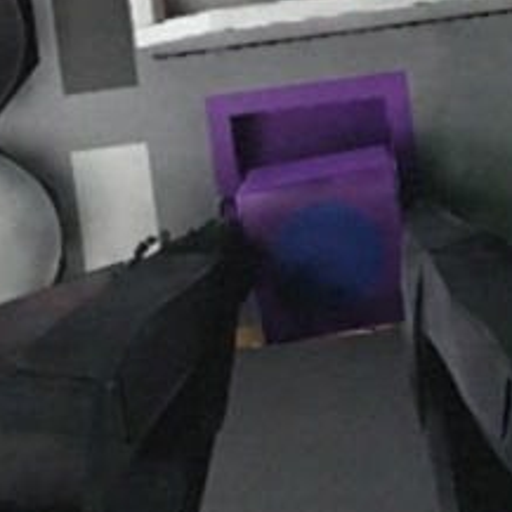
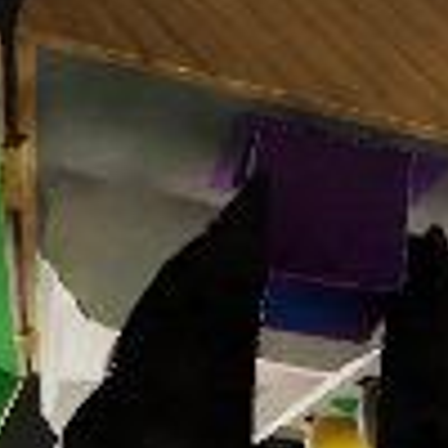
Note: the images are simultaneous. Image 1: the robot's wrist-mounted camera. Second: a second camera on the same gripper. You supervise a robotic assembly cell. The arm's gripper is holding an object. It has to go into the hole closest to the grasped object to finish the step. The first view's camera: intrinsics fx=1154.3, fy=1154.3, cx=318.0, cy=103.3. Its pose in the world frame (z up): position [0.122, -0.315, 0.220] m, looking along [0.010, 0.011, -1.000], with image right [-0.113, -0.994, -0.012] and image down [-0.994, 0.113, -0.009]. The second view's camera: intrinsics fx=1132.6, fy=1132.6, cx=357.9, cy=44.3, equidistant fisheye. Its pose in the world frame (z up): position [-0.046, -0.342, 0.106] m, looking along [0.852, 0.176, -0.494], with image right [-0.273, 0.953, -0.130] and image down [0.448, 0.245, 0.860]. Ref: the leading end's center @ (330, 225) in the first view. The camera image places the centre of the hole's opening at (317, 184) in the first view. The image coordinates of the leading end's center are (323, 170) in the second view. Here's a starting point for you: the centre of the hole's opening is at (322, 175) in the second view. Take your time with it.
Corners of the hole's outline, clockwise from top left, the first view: (228, 114), (389, 96), (407, 254), (246, 272)
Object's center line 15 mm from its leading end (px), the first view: (329, 245)
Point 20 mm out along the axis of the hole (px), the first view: (316, 193)
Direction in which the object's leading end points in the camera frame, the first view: [0.02, -0.09, 1.00]
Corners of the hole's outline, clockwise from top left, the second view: (258, 124), (427, 165), (378, 218), (228, 184)
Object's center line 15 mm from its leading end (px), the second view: (312, 263)
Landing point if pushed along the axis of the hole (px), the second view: (325, 158)
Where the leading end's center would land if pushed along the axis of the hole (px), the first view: (330, 224)
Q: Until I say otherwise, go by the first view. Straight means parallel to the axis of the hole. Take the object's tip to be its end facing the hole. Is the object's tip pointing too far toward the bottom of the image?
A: No
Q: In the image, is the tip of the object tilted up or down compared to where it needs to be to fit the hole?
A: up
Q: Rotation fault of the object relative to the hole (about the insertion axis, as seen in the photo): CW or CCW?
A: CCW
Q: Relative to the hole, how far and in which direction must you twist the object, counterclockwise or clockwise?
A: Twist it 4° clockwise.
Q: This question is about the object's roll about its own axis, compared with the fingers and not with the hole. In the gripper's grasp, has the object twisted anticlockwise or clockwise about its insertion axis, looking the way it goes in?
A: Anticlockwise
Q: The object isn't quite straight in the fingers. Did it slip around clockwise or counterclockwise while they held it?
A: It slipped around counterclockwise, 11 degrees.
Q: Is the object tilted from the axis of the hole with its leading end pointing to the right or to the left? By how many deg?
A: 0°
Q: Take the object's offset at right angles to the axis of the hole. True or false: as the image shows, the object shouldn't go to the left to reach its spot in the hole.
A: False
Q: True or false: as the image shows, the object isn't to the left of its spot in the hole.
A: True
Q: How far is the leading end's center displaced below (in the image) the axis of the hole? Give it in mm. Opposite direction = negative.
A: +6.3
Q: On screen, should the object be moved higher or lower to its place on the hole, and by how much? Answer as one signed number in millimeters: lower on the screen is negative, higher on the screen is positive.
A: +6.3 mm
